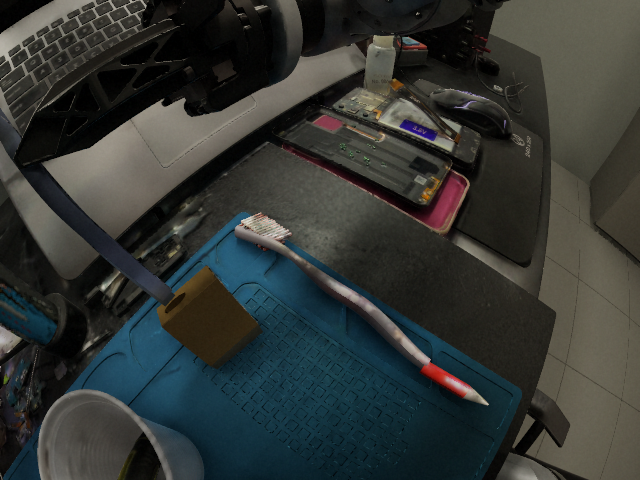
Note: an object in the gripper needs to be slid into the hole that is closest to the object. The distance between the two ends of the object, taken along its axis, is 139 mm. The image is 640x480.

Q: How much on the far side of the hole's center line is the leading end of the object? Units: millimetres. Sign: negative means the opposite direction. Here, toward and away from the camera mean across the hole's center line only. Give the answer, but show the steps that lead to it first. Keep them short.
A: Leading end at [170, 300], hole at [175, 302]
Gap along the axis ≈ 1.5 mm
Pushed straight in, it lands at [172, 302]
Its miss has a component of 2.5 px further from the camera
Scale that way ≈ 0.96 px/mm
Offset = 2.5 / 0.96 = 2.6 mm
So: +2.6

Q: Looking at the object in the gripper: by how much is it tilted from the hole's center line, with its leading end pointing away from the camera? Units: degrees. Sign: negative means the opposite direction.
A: +3
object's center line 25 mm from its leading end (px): [132, 269]
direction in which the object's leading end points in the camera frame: [0.39, 0.64, 0.66]
